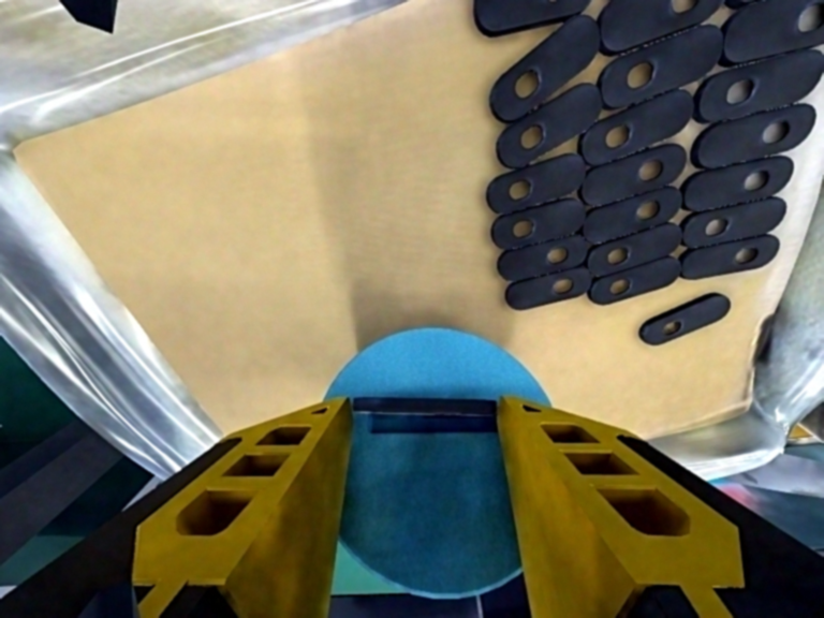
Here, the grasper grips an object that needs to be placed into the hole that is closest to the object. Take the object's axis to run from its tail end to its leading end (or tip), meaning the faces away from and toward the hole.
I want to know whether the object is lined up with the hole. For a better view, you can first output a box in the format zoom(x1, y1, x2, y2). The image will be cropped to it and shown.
zoom(310, 310, 560, 560)
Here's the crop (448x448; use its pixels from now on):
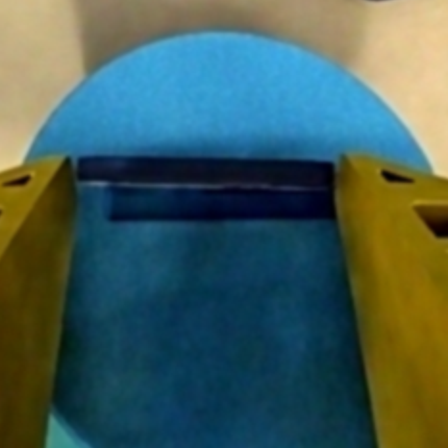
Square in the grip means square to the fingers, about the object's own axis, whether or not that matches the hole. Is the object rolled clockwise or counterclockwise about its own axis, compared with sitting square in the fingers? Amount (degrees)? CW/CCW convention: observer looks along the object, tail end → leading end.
1° clockwise
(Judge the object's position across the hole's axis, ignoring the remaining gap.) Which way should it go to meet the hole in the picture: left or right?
Right
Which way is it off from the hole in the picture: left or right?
Left
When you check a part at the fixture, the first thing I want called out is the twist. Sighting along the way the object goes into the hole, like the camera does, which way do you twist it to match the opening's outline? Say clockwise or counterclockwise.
counterclockwise
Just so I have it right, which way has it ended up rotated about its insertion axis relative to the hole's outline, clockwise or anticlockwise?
Clockwise
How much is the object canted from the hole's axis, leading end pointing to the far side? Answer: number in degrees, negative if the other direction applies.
21
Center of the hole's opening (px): (224, 196)
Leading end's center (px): (203, 176)
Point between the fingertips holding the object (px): (205, 170)
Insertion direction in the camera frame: [0.03, 0.70, 0.72]
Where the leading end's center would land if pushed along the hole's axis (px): (203, 195)
